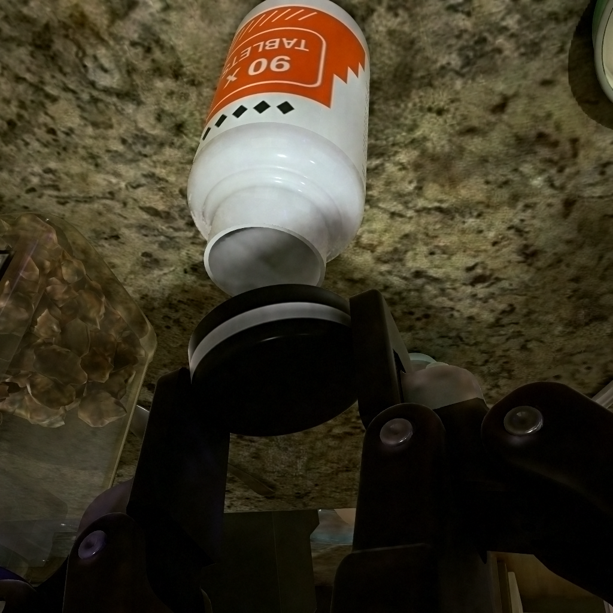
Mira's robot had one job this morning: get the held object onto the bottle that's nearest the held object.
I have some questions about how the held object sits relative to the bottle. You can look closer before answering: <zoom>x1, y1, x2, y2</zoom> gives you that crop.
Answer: <zoom>190, 170, 480, 460</zoom>
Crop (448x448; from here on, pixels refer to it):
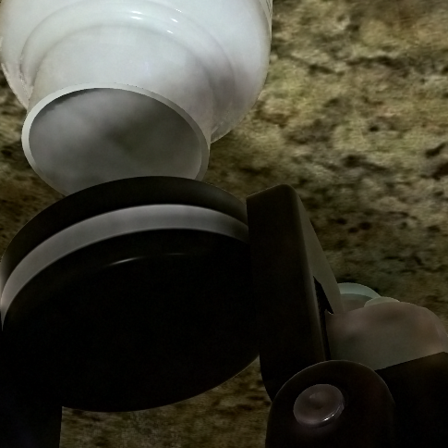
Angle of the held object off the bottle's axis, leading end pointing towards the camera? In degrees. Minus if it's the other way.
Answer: -4
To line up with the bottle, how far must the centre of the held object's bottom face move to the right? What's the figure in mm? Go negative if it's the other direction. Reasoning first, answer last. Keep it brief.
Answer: Leading end at (132, 266), bottle at (115, 151)
Gap along the axis ≈ 23.7 mm
Pushed straight on, it lands at (148, 150)
Its miss has a component of 33.3 px to the right
Scale that way ≈ 5.98 px/mm
Offset = 33.3 / 5.98 = 5.6 mm
So: -5.6
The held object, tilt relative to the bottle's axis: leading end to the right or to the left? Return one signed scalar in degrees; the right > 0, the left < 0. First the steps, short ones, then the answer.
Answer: Leading end at (132, 266)
10 mm back along its center line: (143, 320)
If it were straight, that would be at (124, 322)
The difference has a component of 19.2 px to the right
At about 6.93 px/mm, that's 19.2 / 6.93 = 2.8 mm
Its back end leans asin(2.8 / 10) = 16° that way, so its leading end points to the left
So: -16
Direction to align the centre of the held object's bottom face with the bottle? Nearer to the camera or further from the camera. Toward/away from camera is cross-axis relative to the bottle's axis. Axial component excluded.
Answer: Further
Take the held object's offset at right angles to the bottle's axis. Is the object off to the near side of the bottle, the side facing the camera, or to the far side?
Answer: near
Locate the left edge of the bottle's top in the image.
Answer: (20, 136)
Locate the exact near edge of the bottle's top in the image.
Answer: (124, 83)
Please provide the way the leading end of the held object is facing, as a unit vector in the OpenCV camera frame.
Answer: [-0.20, -0.75, 0.64]
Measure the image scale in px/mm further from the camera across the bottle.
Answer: 4.0
